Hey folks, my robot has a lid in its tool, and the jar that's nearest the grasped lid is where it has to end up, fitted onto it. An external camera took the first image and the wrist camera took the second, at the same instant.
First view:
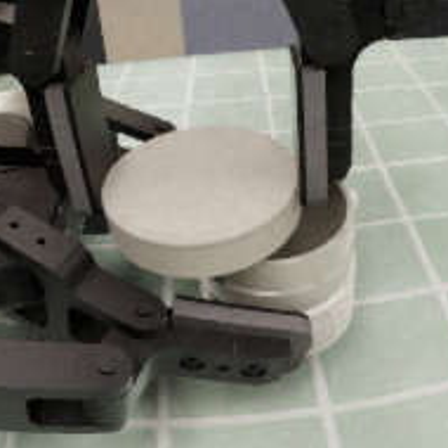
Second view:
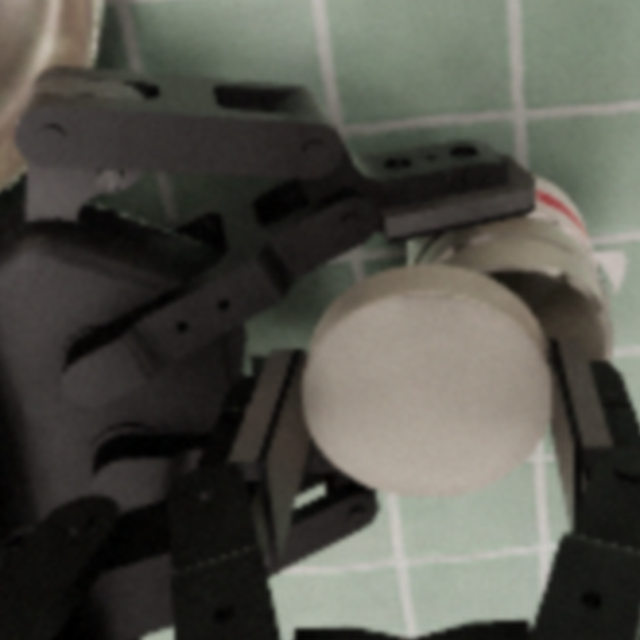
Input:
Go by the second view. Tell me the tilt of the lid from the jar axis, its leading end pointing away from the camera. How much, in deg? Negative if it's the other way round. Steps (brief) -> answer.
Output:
If it were straight, the lid would be seen about 39° from end-on
It's seen about 38° from end-on
Its rear end leans 39 - 38 = 1° nearer to the camera, so its leading end points further from the camera
So: 1
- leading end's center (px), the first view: (204, 209)
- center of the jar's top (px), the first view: (271, 205)
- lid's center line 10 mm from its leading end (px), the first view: (199, 179)
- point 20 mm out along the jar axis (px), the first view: (267, 145)
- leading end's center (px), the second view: (428, 367)
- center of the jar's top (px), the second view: (511, 350)
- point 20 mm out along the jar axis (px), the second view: (520, 414)
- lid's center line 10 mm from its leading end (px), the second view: (427, 398)
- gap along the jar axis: 1.8 mm
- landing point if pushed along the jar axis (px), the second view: (428, 362)
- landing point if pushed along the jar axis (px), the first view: (205, 214)
